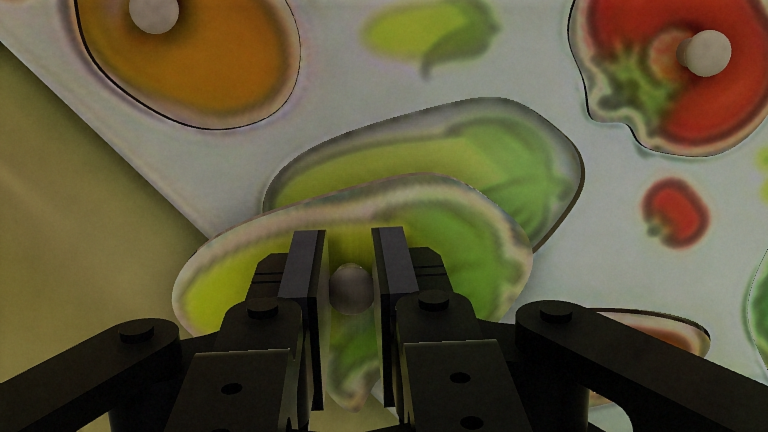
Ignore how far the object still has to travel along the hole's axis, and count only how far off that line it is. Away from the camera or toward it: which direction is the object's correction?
Toward the camera.
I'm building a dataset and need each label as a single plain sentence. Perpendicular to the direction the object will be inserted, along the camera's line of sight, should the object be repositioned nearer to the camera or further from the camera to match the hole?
It should be repositioned nearer to the camera.
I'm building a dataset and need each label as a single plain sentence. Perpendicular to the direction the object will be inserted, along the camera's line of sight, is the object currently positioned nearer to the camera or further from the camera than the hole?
It is positioned further from the camera.
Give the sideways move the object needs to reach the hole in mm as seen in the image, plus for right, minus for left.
+22.2 mm
